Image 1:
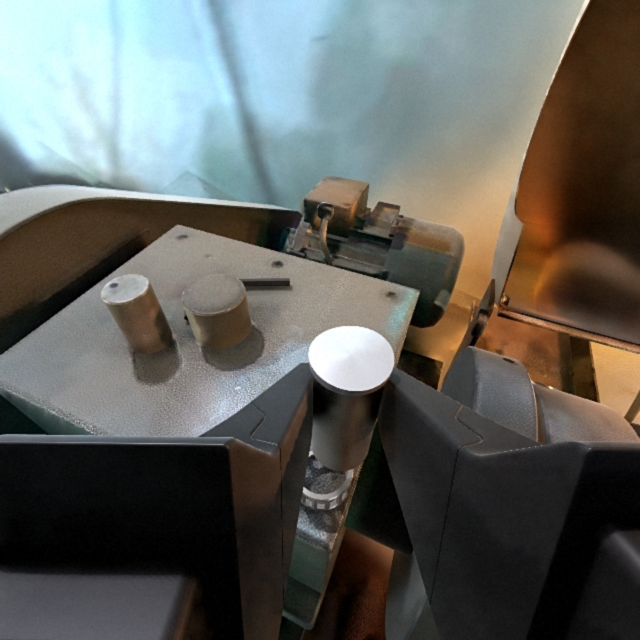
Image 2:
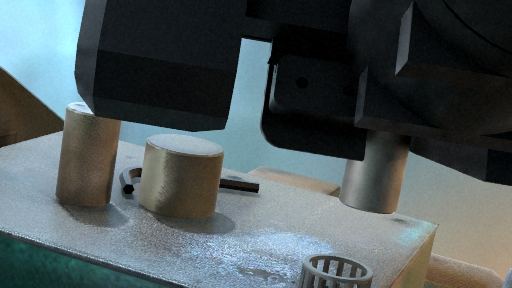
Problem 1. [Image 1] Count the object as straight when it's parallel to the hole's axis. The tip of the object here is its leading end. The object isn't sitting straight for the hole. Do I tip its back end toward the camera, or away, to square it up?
Toward
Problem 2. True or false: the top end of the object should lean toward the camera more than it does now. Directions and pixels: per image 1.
True
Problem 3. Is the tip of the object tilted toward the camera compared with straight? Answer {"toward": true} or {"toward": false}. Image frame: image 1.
{"toward": true}
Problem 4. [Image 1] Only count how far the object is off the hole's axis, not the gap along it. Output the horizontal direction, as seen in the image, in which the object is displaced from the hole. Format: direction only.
right
